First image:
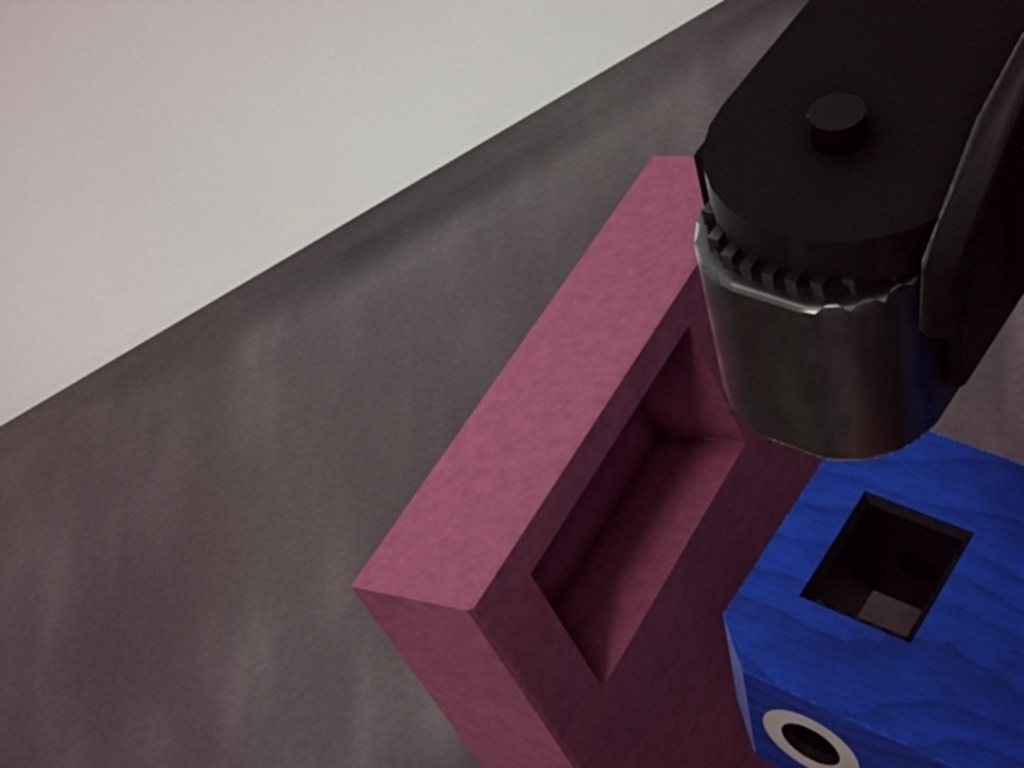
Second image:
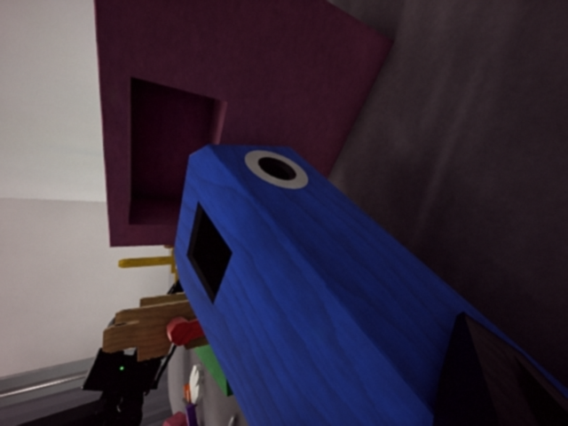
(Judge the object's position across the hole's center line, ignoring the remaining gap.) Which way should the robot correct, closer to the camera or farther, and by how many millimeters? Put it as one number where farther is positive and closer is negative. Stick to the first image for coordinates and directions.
-10.8 mm
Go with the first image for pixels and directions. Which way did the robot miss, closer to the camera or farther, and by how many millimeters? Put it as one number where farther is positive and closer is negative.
+10.8 mm
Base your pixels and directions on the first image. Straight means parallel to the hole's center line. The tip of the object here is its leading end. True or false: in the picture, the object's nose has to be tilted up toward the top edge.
False
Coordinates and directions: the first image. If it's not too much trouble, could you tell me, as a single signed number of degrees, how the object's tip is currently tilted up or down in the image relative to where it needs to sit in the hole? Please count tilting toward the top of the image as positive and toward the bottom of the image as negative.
+13°
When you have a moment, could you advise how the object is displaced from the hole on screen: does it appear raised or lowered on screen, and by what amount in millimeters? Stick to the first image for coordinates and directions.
Lowered, 7.8 mm
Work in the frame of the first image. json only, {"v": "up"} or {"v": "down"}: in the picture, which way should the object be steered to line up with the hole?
{"v": "up"}
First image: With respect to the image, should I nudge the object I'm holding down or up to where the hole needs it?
up
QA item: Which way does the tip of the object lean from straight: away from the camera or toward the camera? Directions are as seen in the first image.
The tip leans 11° toward the camera.
